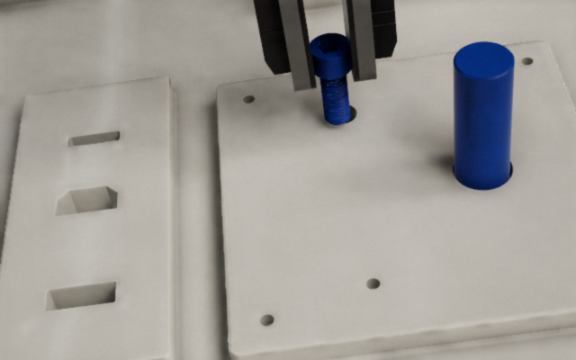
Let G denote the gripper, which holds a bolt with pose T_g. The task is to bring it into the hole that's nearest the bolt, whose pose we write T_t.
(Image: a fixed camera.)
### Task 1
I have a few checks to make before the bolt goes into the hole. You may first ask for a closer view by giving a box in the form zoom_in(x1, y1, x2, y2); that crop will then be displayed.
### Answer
zoom_in(260, 40, 400, 180)
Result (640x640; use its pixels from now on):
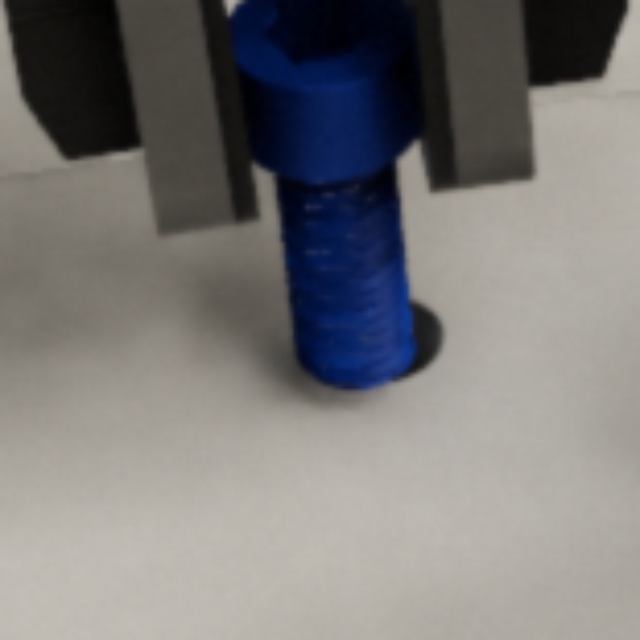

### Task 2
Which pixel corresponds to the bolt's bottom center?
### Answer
(355, 353)

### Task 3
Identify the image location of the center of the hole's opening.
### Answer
(376, 338)

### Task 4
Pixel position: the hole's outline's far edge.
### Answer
(372, 295)

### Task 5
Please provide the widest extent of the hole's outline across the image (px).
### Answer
130 px

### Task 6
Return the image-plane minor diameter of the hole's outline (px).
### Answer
84 px

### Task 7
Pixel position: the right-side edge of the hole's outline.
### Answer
(442, 331)

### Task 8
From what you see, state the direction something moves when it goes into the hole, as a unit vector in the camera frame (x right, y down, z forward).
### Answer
[0.11, 0.70, 0.71]

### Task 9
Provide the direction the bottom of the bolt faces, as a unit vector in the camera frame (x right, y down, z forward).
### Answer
[0.11, 0.71, 0.70]

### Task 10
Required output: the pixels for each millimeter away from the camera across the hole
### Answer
9.7

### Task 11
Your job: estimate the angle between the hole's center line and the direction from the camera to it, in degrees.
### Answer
48°

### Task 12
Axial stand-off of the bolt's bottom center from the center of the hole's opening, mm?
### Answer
1.6 mm

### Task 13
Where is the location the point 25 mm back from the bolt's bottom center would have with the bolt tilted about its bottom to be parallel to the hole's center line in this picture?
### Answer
(325, 67)

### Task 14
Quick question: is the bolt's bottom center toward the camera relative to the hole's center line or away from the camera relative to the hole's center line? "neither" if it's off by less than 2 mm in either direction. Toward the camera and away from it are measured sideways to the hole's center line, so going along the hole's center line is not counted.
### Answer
toward

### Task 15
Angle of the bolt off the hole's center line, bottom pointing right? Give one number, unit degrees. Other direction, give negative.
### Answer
0

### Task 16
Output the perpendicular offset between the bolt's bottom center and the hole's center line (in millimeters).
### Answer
3.5 mm
